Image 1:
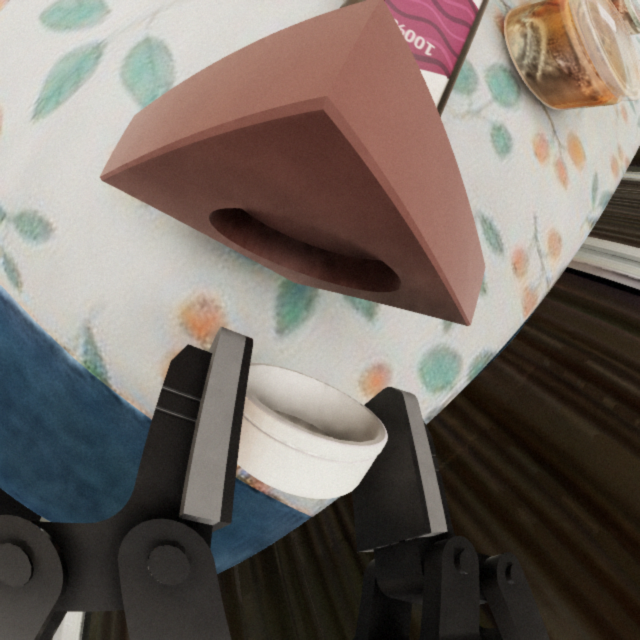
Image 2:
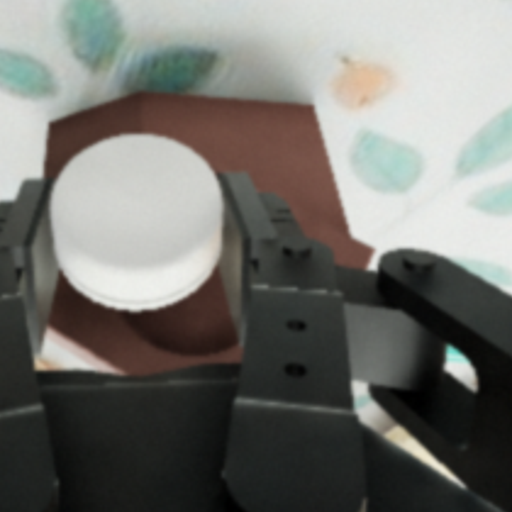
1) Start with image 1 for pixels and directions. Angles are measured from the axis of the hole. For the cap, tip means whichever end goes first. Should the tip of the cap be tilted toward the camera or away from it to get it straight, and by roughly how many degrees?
Away from the camera, 9°
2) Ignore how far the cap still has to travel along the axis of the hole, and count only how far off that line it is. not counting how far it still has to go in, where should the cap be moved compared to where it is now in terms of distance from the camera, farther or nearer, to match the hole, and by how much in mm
nearer, 4 mm
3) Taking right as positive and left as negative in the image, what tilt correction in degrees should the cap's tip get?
-4°
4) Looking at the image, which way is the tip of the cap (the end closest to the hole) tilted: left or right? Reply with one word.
right
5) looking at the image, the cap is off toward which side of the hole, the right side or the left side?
the right side
